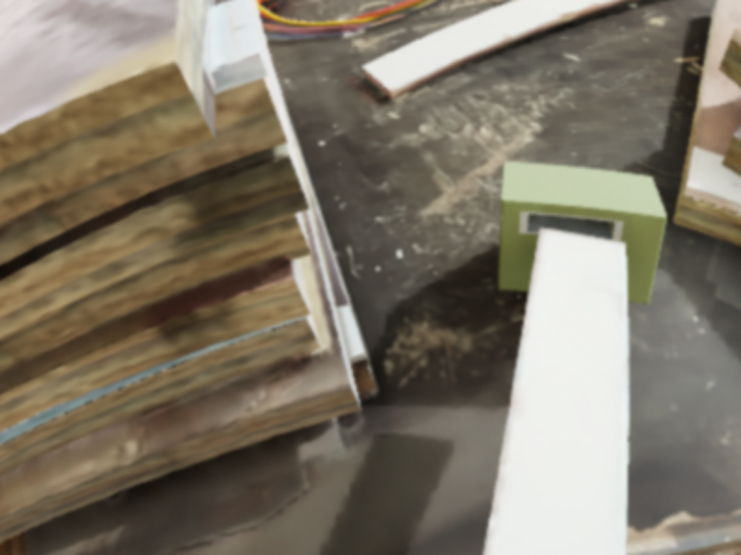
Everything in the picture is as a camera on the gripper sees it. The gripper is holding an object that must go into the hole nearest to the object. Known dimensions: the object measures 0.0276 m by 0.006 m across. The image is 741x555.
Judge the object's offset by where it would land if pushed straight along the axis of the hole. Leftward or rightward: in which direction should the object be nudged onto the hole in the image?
Leftward
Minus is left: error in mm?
2.8 mm
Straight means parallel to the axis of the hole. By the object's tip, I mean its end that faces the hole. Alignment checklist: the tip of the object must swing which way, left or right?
left
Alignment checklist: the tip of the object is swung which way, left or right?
right
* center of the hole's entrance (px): [571, 226]
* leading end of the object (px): [581, 242]
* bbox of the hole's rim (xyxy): [527, 213, 615, 240]
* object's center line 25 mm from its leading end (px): [579, 280]
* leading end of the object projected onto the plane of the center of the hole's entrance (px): [579, 227]
